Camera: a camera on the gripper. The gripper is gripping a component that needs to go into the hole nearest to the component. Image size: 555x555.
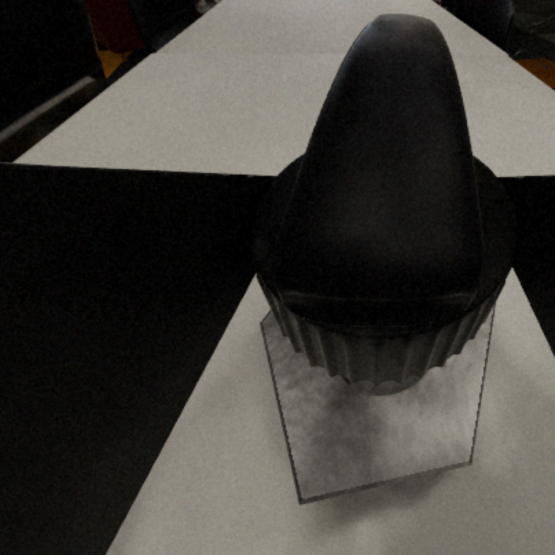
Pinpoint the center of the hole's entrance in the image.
[388, 308]

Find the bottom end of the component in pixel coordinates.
[390, 241]

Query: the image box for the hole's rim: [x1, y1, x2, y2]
[325, 249, 446, 395]

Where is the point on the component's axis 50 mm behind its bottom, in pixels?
[400, 98]

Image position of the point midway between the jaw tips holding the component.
[390, 189]

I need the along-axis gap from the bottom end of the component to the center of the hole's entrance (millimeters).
102.8 mm

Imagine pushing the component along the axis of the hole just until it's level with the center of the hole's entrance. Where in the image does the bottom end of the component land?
[380, 341]

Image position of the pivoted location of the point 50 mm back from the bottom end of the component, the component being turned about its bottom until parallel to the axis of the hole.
[404, 115]

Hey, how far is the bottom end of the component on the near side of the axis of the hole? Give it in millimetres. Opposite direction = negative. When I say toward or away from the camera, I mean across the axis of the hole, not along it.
15.3

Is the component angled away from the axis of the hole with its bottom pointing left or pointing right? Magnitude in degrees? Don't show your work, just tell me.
right, 1.7°

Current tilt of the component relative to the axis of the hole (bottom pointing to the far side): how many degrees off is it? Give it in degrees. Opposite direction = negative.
-8.4

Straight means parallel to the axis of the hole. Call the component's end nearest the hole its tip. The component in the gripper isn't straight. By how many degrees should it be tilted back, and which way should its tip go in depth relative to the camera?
8.4°, tip away from the camera

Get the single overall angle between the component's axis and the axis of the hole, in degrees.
8.6°
